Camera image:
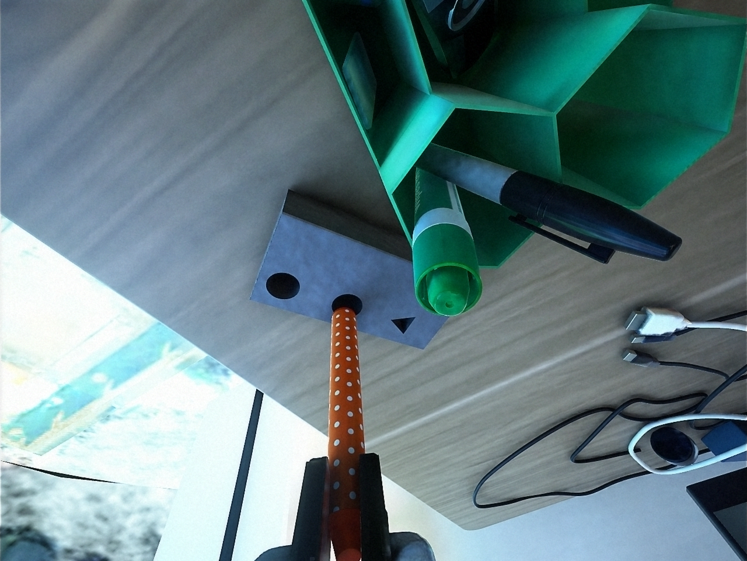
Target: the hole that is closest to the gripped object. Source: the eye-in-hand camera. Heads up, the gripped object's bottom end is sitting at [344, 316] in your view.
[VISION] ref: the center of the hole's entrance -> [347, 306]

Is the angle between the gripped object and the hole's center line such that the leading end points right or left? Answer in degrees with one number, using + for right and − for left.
1

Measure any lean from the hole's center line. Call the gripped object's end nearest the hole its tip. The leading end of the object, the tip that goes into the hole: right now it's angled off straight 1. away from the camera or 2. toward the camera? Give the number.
1

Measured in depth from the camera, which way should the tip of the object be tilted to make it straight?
Toward the camera

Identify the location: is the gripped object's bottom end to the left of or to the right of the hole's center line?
left

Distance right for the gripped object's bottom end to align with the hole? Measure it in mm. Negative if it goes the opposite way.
2.2

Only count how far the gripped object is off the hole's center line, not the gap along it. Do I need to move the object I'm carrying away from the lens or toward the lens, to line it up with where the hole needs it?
I need to move it toward the lens.

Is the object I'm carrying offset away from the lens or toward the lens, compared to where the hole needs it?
It's offset away from the lens.

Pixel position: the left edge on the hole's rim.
[331, 307]

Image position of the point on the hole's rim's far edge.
[347, 317]

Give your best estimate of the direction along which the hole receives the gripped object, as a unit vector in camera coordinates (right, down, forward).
[-0.11, -0.58, 0.81]

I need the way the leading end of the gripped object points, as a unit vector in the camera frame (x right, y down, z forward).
[-0.08, -0.53, 0.85]

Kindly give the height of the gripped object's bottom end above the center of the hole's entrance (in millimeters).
3.2 mm

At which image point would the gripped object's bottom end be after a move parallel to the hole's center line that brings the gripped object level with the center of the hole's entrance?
[343, 312]

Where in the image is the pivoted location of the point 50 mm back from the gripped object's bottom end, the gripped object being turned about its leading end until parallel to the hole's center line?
[347, 386]

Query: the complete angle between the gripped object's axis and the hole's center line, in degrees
4°
